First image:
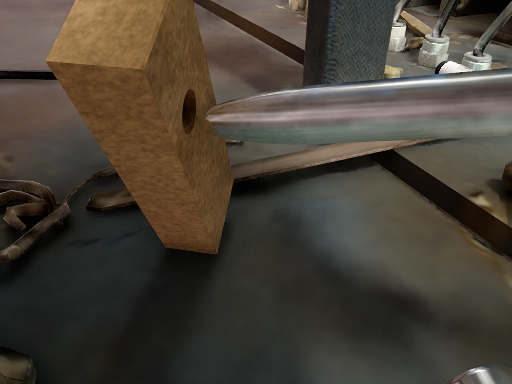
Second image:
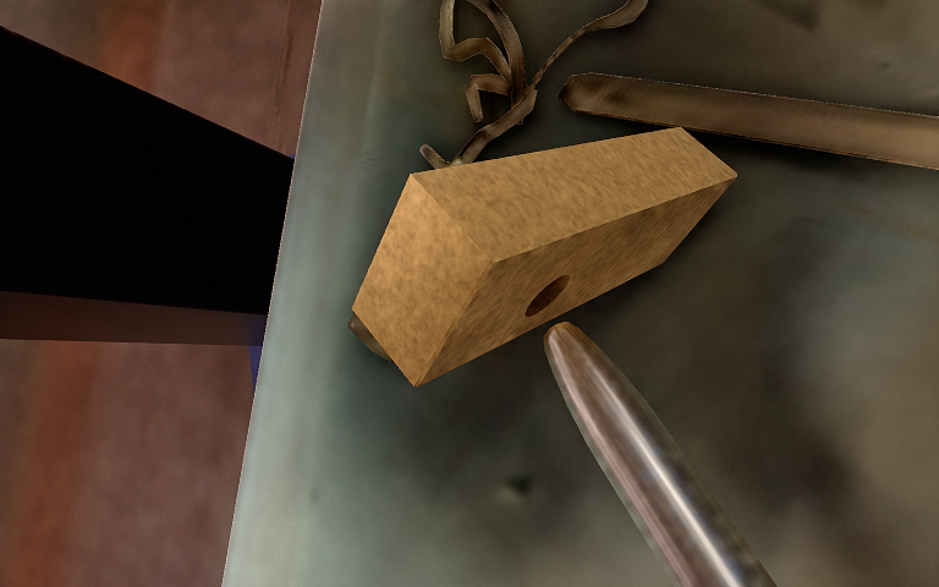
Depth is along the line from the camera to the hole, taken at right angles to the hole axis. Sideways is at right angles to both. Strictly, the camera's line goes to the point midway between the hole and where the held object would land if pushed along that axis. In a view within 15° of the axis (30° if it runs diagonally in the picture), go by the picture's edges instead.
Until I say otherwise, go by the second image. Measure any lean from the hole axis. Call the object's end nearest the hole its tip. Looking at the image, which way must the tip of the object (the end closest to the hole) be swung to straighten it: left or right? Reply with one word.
left

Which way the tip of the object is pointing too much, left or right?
It points too much to the right.

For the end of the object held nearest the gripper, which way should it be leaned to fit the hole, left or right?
right

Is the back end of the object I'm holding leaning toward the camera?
Yes.

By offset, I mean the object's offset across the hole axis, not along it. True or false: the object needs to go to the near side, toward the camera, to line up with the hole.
True

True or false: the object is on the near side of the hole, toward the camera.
False

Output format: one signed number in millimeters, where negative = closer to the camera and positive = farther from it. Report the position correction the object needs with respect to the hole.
-1

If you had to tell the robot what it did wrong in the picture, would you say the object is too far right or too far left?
I'd say it's too far left.

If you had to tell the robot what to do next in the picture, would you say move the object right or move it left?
I'd say move it right.

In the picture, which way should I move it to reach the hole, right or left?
right
